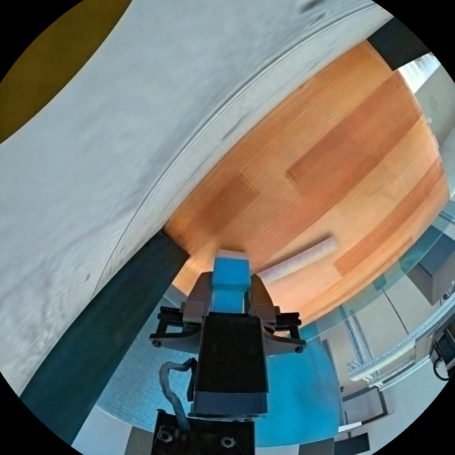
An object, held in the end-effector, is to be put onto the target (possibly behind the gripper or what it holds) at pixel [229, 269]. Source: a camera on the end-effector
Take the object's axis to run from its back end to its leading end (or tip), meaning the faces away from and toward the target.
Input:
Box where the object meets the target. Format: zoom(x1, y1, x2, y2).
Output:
zoom(170, 230, 270, 330)
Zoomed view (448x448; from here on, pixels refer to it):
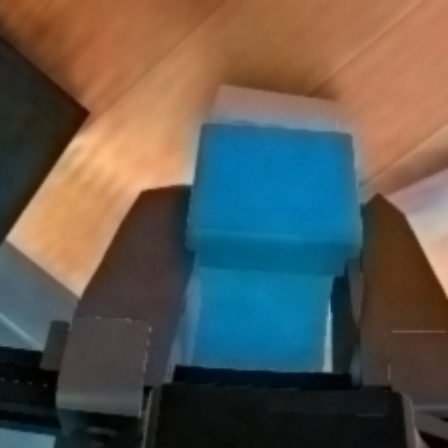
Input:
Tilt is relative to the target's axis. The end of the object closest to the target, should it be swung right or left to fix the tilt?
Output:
It should be swung right.
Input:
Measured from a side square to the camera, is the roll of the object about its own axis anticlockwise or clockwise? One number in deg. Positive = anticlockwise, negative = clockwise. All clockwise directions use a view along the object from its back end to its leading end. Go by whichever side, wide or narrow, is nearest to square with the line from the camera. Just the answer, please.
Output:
-4
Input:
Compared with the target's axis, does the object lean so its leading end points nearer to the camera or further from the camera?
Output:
Nearer
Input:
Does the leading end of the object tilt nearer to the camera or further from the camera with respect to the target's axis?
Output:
Nearer
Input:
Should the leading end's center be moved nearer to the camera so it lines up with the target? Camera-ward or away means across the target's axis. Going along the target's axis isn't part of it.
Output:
No
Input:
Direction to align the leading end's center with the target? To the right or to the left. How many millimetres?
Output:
Left, 1.9 mm
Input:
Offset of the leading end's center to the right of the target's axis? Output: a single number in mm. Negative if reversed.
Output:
1.9
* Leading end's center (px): (264, 234)
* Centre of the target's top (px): (266, 176)
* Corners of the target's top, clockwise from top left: (208, 114), (336, 131), (320, 231), (202, 215)
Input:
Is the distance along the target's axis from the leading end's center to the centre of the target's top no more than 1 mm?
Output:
No
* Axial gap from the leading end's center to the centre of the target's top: 23.2 mm
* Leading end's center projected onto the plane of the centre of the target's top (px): (275, 170)
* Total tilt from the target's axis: 7°
